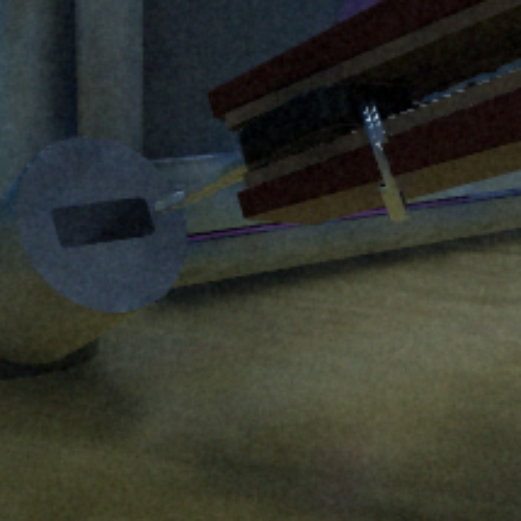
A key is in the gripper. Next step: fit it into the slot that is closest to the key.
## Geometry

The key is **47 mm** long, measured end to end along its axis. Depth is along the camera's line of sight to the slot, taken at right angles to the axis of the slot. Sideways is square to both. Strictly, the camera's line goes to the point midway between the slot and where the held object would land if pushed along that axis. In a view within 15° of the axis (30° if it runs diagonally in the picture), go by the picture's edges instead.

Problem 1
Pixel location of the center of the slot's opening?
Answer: [104, 221]
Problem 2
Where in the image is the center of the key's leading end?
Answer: [154, 212]
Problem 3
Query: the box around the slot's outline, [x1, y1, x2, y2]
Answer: [49, 196, 156, 248]
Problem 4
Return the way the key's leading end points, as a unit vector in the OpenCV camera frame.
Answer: [-0.53, 0.30, 0.79]
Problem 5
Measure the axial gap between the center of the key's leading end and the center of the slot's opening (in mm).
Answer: 2.6
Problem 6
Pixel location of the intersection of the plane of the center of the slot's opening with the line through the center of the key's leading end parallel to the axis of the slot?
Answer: [147, 218]
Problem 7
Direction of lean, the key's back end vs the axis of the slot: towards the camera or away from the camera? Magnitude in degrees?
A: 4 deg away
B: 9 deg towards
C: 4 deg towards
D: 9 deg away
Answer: D
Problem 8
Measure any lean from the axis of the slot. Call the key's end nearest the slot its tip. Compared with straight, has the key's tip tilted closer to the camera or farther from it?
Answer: Closer to the camera.
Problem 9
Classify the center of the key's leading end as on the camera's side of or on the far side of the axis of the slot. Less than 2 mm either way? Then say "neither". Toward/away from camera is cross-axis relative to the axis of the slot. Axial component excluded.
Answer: far side
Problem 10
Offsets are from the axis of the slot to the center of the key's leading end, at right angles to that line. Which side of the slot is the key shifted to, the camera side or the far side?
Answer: The far side, 6.9 mm.
